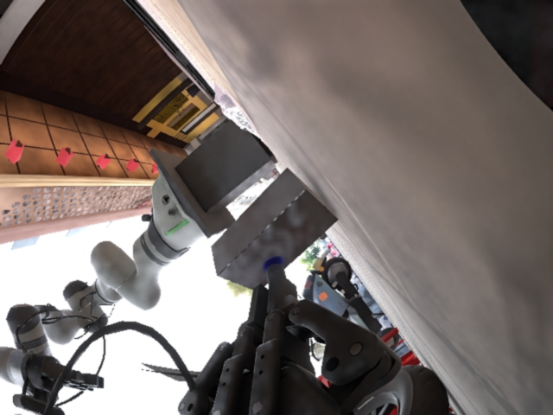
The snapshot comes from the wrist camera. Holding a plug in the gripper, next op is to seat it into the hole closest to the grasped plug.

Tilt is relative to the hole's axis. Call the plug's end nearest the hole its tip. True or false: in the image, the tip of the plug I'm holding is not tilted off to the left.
True
